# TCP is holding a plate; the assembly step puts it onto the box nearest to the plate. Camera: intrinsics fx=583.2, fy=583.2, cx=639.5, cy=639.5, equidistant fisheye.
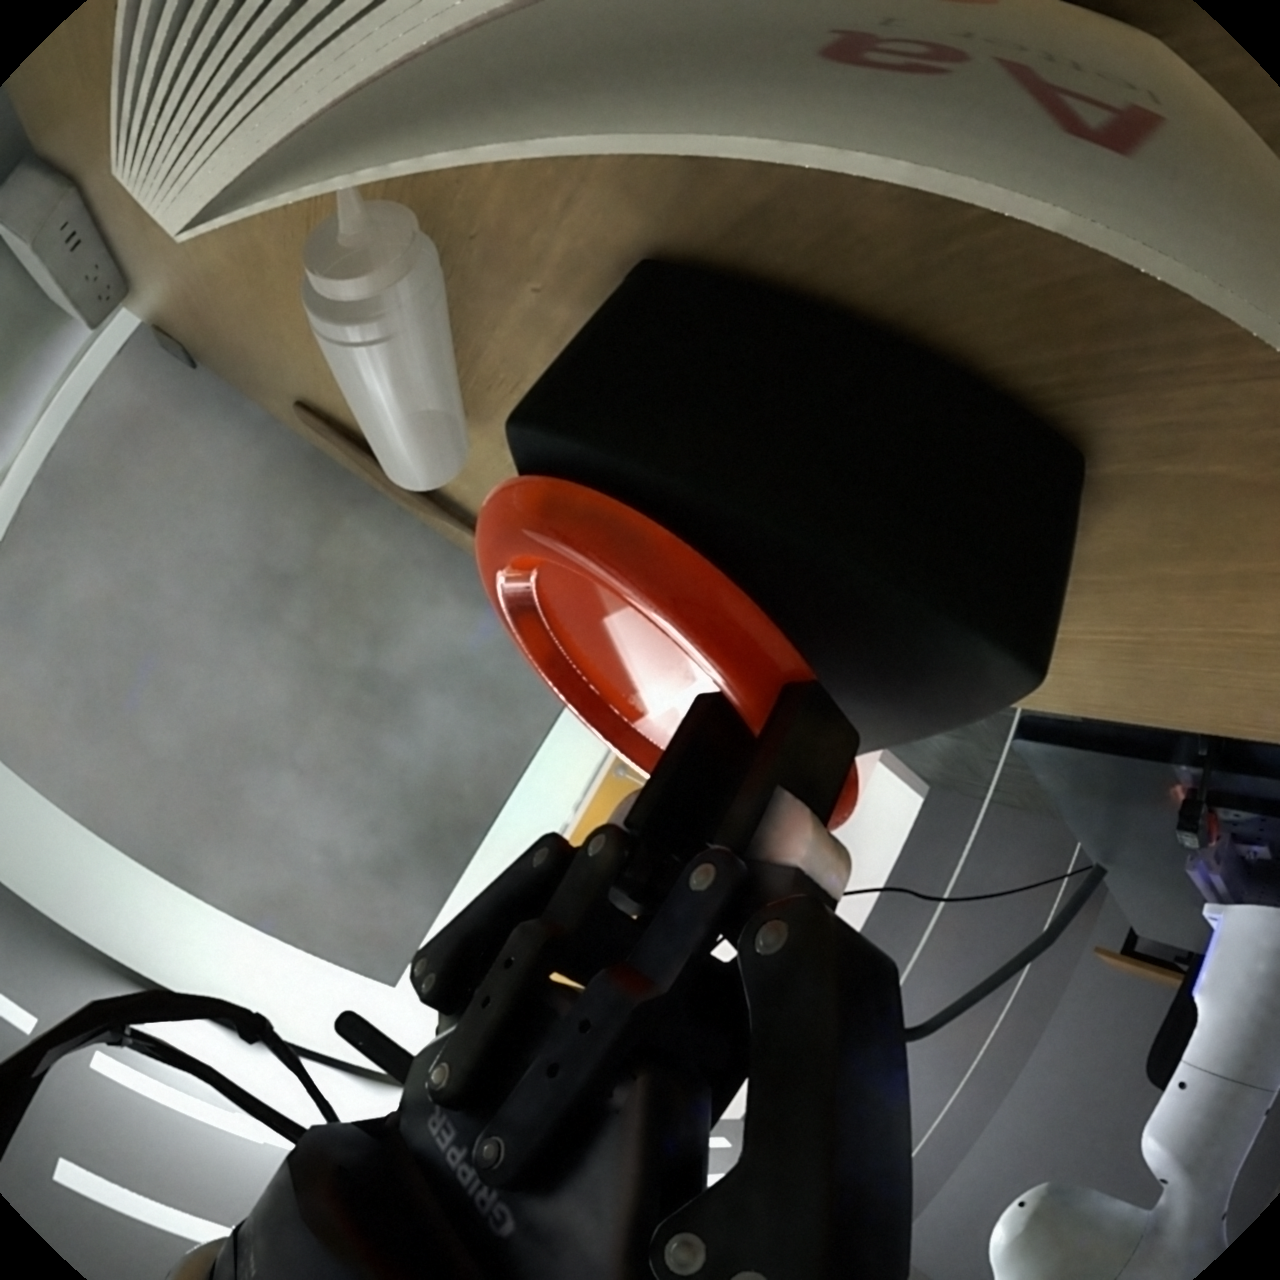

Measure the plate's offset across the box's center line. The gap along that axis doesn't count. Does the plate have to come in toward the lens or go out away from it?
out

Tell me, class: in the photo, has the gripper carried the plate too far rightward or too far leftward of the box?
It has carried it too far leftward.

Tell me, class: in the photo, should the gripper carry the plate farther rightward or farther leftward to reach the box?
It should carry it farther rightward.

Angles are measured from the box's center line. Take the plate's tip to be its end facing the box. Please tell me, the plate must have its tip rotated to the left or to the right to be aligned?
To the left.

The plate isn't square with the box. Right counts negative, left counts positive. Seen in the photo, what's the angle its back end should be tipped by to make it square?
-12°

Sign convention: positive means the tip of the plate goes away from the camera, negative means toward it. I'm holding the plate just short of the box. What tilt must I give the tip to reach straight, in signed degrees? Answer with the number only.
-12
